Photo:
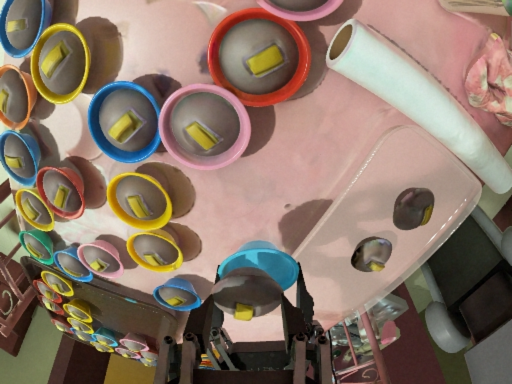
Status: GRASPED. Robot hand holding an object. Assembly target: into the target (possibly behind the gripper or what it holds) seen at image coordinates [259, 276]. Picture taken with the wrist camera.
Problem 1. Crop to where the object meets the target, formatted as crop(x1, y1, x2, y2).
crop(160, 214, 330, 384)
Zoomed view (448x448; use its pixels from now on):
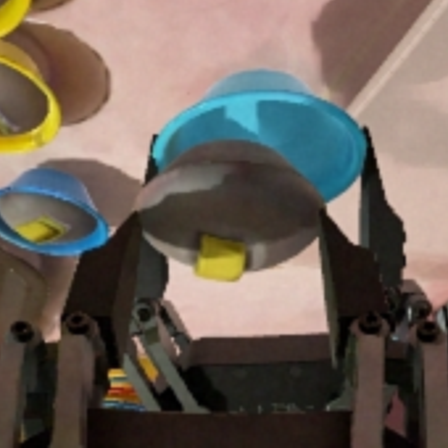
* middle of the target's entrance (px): [261, 164]
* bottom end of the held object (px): [231, 174]
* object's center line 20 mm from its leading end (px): [231, 223]
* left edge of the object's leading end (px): [170, 174]
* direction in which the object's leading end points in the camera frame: [-0.01, -0.55, 0.83]
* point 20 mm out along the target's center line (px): [263, 212]
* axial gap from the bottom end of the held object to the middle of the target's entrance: 7.3 mm
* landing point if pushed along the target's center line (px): [231, 157]
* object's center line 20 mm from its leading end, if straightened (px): [232, 224]
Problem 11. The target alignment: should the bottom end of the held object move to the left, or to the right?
right
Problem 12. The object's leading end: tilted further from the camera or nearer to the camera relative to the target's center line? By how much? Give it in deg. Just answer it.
1 degree further
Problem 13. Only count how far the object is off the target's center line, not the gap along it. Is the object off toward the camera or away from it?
toward
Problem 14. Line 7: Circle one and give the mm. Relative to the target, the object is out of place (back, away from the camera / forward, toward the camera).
Forward, toward the camera, 4.8 mm
